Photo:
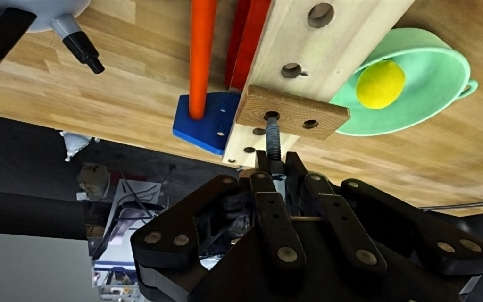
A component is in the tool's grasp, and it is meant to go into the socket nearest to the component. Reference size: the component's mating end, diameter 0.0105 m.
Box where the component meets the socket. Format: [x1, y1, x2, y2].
[210, 70, 310, 170]
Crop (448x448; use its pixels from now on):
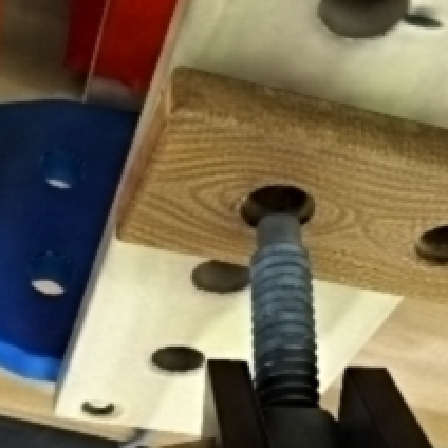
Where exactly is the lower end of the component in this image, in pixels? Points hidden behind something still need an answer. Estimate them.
[278, 225]
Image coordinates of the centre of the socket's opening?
[277, 209]
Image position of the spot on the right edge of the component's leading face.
[300, 223]
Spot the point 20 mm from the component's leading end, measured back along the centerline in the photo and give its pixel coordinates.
[282, 316]
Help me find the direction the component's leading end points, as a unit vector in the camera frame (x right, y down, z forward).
[0.02, -0.88, 0.48]
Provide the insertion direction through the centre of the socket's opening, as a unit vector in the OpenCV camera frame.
[0.04, -0.88, 0.48]
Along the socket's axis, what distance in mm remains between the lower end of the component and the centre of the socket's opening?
2 mm
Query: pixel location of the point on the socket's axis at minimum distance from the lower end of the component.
[277, 217]
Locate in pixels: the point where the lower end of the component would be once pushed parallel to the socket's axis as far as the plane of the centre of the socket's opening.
[278, 216]
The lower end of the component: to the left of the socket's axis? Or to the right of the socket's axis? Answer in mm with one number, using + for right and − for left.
0
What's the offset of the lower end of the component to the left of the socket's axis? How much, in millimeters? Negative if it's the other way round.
0
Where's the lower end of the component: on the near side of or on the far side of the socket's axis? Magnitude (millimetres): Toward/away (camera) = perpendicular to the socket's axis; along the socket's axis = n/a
2 mm to the far side
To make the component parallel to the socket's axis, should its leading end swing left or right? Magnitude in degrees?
1° right
